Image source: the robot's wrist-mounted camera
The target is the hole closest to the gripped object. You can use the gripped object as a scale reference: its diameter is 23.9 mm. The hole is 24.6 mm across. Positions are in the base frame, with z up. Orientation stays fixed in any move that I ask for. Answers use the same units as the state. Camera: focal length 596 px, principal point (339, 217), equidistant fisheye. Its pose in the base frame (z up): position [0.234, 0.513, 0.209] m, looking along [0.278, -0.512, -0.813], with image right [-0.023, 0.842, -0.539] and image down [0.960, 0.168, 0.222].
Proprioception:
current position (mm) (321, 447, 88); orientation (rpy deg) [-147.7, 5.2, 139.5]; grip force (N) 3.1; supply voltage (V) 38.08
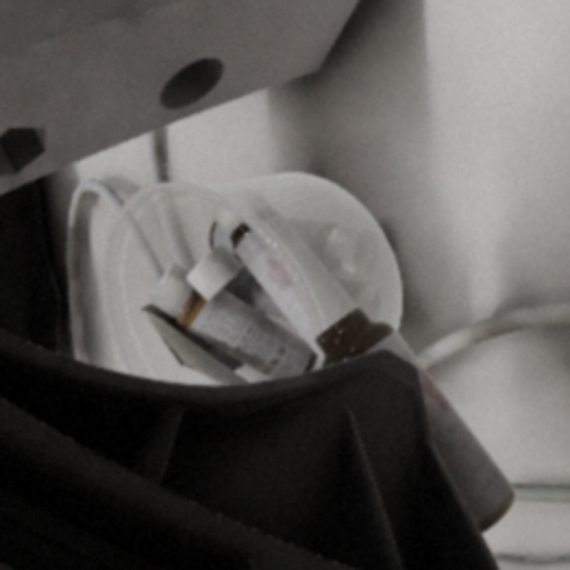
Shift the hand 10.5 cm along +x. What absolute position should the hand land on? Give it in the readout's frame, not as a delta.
(426, 447, 88)
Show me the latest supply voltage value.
38.08 V
